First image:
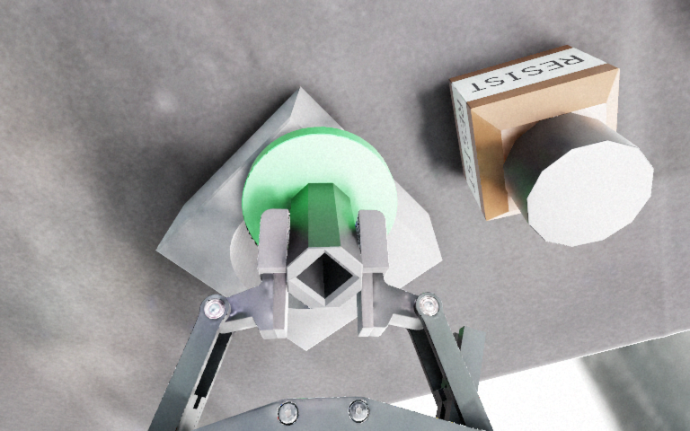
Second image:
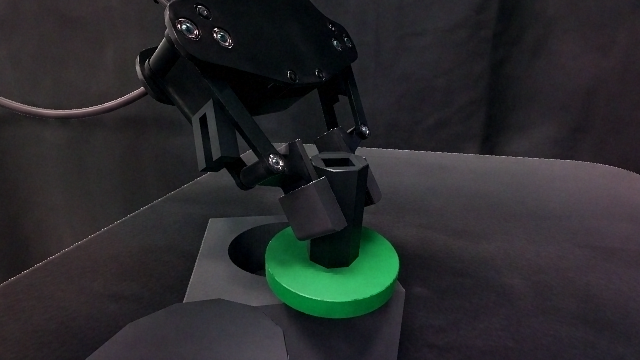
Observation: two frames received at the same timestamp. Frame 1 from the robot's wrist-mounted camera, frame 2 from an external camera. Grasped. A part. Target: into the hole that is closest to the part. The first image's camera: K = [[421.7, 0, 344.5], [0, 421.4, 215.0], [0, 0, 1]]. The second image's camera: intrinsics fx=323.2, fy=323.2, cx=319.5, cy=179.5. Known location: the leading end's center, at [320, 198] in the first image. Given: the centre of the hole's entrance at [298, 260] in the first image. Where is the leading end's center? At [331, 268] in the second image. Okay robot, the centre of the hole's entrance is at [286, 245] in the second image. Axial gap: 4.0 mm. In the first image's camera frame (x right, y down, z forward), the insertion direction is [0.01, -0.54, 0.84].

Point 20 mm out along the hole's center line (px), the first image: [293, 293]
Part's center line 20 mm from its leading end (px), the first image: [321, 226]
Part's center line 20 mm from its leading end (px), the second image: [334, 227]
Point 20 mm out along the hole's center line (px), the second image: [286, 208]
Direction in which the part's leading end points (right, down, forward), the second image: [-0.05, 0.92, 0.39]
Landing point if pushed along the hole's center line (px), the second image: [330, 276]
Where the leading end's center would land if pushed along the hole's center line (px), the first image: [320, 193]

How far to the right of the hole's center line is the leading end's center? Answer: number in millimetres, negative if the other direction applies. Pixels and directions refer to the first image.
5.1

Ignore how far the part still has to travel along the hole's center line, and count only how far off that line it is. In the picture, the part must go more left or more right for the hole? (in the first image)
More left

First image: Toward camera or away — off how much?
33.1 mm toward the camera.

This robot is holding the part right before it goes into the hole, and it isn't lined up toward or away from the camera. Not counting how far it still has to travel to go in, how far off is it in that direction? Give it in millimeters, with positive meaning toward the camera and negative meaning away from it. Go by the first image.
+33.1 mm

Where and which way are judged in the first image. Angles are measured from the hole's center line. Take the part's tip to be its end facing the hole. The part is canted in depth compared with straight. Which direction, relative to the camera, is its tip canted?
Away from the camera
